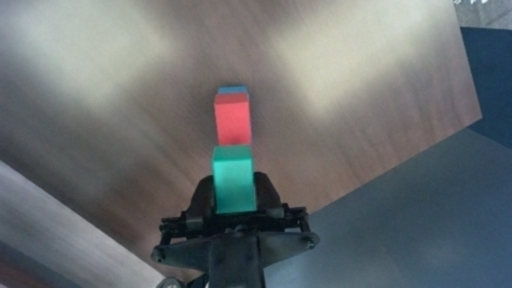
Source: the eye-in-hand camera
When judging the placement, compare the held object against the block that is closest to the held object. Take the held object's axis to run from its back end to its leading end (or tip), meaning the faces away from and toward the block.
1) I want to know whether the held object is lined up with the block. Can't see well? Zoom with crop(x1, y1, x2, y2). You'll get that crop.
crop(110, 70, 290, 250)
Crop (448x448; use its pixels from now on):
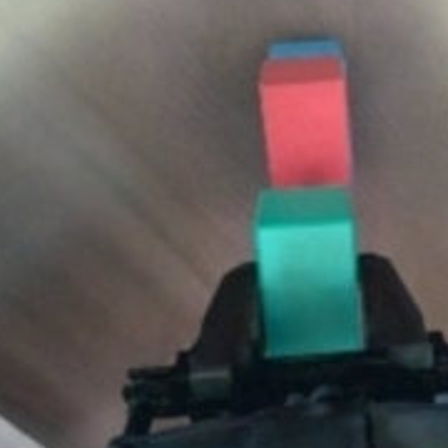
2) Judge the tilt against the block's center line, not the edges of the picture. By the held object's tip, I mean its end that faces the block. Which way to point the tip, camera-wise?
Toward the camera.
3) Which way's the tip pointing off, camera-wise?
Away from the camera.
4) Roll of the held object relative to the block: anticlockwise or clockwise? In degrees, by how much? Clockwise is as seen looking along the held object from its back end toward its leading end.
0°
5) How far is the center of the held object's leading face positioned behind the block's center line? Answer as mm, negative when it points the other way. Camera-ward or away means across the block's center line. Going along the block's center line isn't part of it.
30.7
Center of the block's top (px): (309, 163)
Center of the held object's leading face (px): (310, 264)
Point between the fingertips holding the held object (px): (310, 283)
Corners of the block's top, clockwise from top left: (258, 84), (346, 78), (354, 232), (276, 238)
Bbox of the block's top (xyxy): [258, 78, 354, 238]
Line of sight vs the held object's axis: 30°
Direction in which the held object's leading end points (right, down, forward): [-0.08, -0.38, 0.92]
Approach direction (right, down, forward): [-0.09, -0.45, 0.89]
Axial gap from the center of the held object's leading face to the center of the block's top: 17.8 mm
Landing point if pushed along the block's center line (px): (309, 237)
